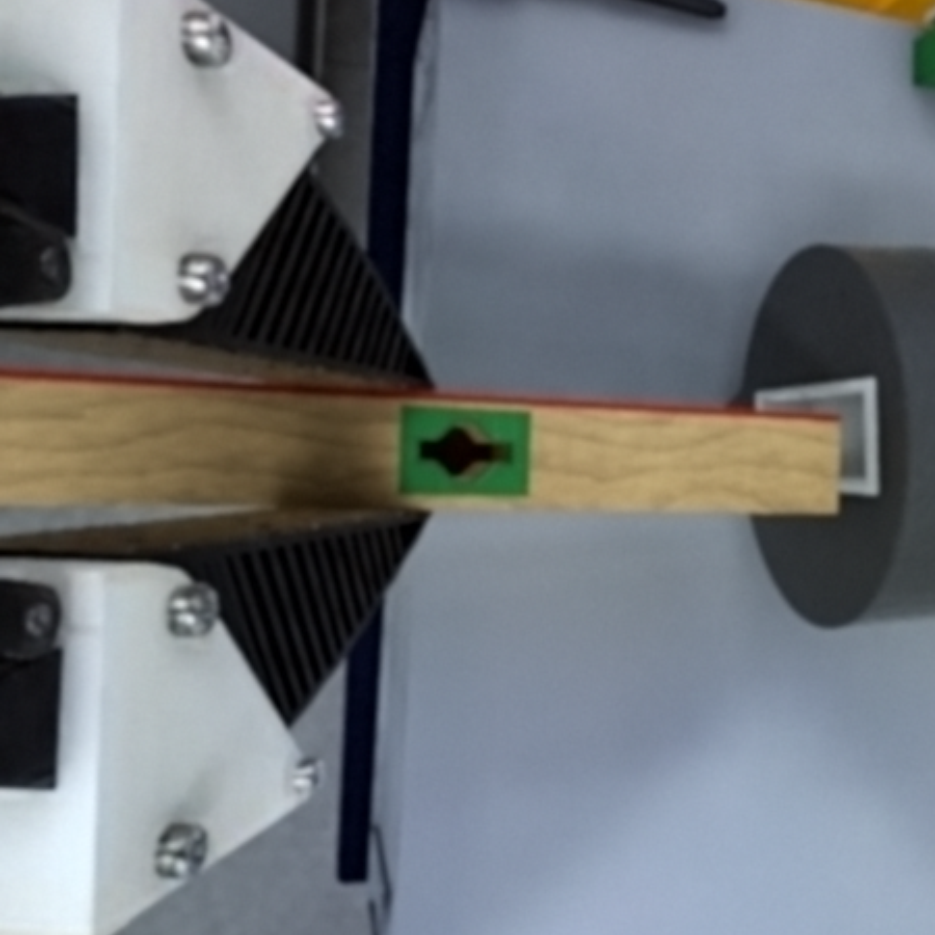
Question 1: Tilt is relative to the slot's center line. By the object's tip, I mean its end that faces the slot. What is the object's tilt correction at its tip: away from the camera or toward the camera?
The tip needs 6.9° toward the camera.
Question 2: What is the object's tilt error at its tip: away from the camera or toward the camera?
The tip is off by 6.9° away from the camera.
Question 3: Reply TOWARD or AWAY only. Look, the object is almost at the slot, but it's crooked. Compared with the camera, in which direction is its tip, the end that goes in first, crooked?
AWAY
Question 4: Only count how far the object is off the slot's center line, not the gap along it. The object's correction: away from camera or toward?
Away from the camera.
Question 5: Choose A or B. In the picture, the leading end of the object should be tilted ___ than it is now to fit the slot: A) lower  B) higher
B
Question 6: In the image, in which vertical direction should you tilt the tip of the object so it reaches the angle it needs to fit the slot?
Up
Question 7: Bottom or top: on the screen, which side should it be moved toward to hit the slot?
top
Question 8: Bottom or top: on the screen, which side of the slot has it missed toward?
bottom
